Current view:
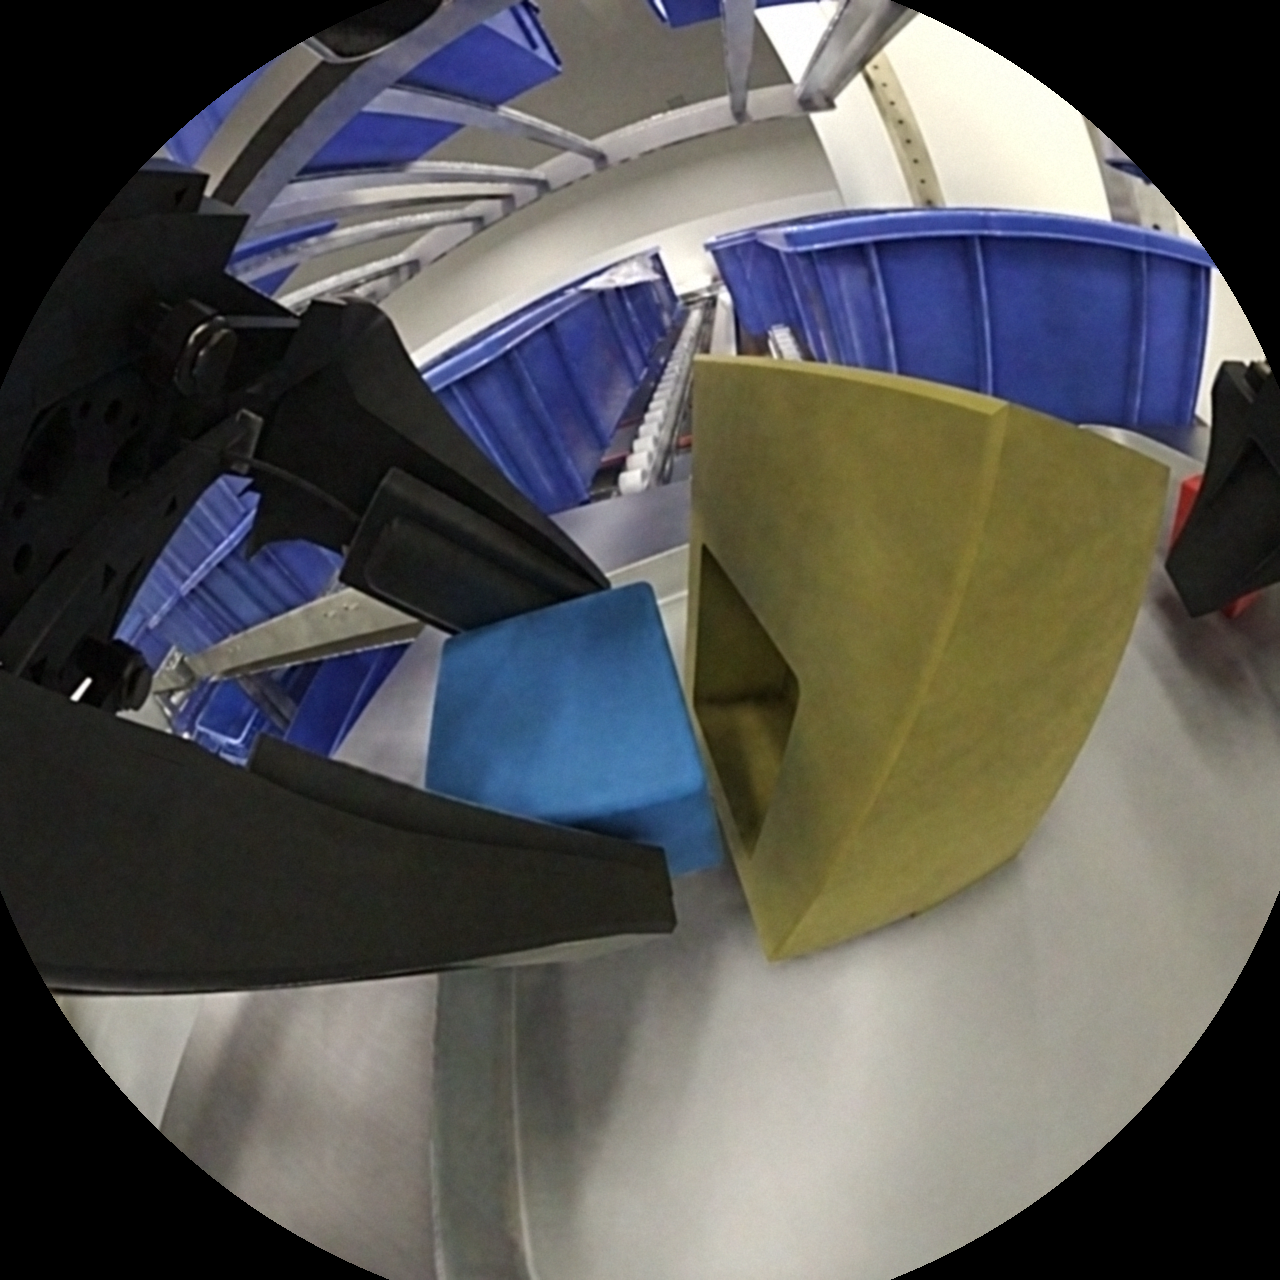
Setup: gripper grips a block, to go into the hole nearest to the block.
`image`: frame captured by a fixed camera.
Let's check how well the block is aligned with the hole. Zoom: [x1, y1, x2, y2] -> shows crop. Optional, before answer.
[420, 460, 970, 1010]
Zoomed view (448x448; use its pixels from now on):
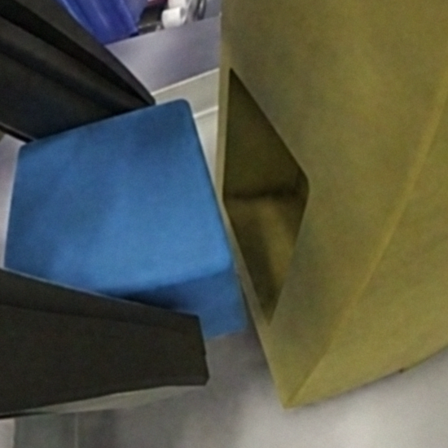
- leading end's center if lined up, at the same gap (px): [215, 199]
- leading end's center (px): [220, 218]
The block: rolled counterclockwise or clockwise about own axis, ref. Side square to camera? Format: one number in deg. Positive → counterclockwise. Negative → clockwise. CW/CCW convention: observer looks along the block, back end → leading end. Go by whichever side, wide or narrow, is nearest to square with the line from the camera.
32
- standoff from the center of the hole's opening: 0.76 cm
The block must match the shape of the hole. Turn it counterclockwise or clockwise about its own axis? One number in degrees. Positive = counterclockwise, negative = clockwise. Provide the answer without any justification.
11
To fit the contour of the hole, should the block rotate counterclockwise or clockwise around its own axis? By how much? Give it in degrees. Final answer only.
11° counterclockwise
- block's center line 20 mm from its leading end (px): [124, 243]
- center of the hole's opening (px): [251, 194]
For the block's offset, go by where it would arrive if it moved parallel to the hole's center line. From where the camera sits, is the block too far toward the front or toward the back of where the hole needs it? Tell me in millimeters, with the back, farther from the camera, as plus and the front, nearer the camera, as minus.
-2.4 mm
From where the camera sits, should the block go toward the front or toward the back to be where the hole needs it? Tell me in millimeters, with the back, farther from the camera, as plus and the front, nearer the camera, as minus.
+2.4 mm
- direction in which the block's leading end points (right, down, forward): [0.96, -0.26, -0.04]
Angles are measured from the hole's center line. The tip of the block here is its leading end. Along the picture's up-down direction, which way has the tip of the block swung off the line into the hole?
Upward
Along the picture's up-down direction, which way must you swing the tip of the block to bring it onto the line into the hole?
Downward
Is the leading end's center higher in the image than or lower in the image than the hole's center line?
lower
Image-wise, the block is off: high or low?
Low
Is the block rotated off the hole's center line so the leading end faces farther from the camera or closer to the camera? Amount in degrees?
11° closer
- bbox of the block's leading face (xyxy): [186, 93, 249, 329]
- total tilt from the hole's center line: 13°
